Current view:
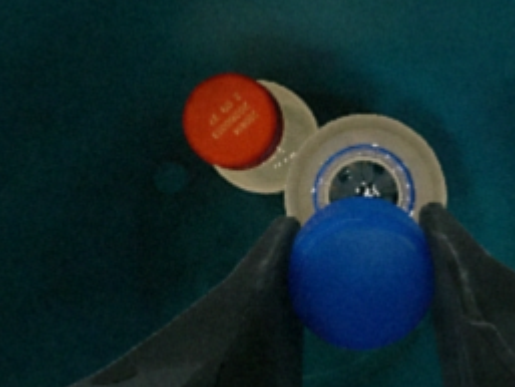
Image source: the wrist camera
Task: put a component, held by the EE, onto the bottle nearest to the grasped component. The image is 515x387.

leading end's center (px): [361, 264]
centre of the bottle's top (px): [363, 195]
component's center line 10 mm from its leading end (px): [361, 280]
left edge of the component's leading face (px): [290, 265]
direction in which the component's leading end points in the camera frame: [-0.04, -0.27, 0.96]
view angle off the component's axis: 19 degrees
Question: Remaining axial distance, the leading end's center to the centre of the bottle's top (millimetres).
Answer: Unclear when looking along the axis: roughly 31 to 50 mm. A side view would settle it.
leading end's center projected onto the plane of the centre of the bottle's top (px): [363, 249]
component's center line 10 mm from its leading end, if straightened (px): [360, 269]
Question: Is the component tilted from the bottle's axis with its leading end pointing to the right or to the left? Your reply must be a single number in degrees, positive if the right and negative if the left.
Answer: -2
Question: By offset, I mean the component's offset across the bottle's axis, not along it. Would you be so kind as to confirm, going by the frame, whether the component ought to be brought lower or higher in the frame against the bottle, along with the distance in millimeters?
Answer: Higher, 15.4 mm
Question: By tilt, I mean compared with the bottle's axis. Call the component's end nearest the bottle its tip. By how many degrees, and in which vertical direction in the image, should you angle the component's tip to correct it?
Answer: 13° down
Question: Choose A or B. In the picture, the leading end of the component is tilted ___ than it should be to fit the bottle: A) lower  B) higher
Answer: B
